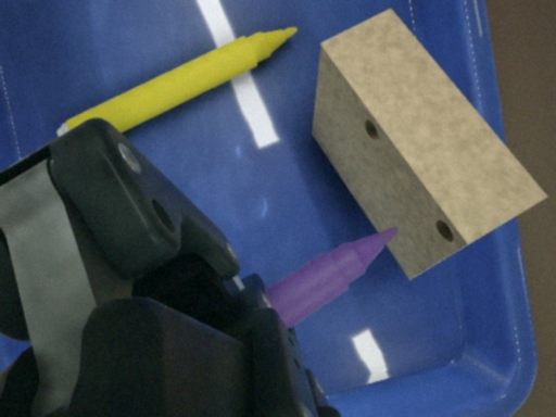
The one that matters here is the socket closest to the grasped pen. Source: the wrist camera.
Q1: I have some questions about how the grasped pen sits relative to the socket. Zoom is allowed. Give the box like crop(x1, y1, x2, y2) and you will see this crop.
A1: crop(300, 110, 490, 300)
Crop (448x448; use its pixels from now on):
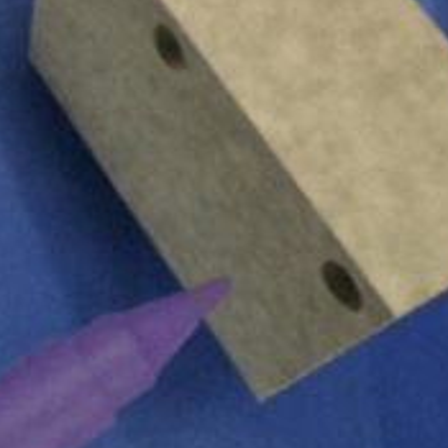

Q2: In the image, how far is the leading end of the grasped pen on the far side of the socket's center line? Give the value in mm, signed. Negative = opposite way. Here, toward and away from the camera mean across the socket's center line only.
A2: 9

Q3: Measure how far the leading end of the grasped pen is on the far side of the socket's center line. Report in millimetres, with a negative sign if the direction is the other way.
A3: 9

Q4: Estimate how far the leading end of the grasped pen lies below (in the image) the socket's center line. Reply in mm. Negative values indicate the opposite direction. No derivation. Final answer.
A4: -9

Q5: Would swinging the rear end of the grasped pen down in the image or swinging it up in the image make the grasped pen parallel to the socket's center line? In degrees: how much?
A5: 3° up

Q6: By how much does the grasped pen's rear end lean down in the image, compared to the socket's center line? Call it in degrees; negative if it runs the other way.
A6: 3
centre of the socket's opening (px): (341, 285)
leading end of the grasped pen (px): (230, 279)
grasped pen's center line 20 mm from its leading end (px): (125, 349)
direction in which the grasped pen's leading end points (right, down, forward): [0.84, -0.53, 0.14]
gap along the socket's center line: 10 mm
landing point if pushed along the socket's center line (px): (285, 248)
